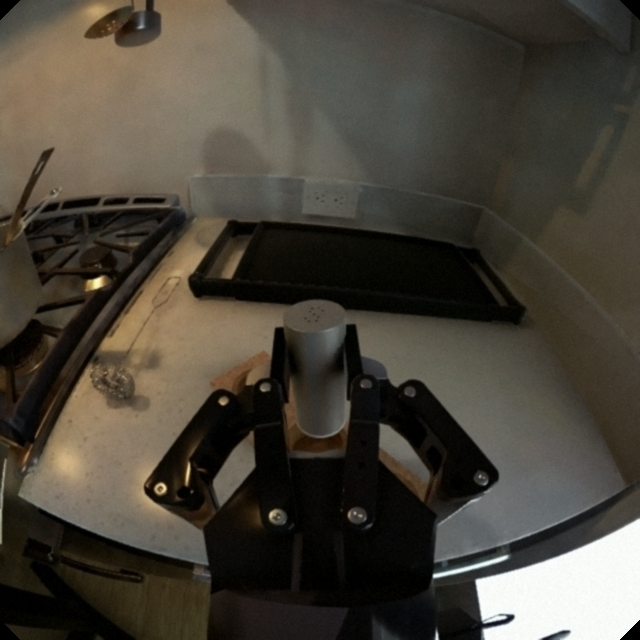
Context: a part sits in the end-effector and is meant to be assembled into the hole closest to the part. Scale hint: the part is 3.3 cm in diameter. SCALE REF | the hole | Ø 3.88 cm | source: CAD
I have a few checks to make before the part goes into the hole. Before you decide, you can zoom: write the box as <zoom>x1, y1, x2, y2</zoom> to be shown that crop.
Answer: <zoom>160, 260, 420, 520</zoom>
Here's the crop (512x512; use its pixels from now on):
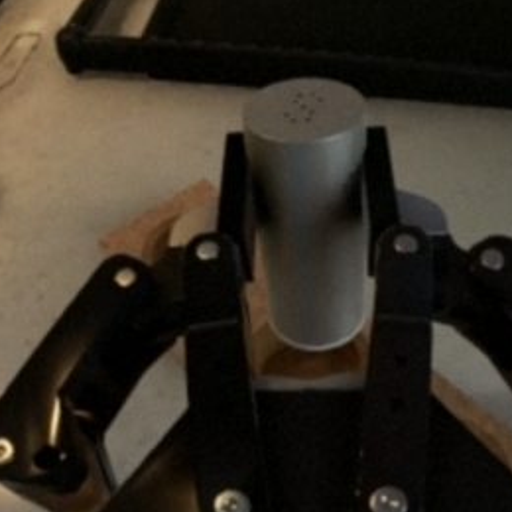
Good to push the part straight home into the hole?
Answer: Not yet. Swing the part's top 9° right and 7° towards the camera, pivoting on its lower end. Move the part 2.2 mm towards the camera. Then slide it straight in.
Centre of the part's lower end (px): [316, 312]
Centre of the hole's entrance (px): [310, 360]
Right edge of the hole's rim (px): [360, 369]
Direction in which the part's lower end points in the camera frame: [0.05, 0.85, 0.52]
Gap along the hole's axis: 32.2 mm
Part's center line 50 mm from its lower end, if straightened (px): [335, 216]
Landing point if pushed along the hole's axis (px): [308, 355]
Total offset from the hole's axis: 2.3 mm
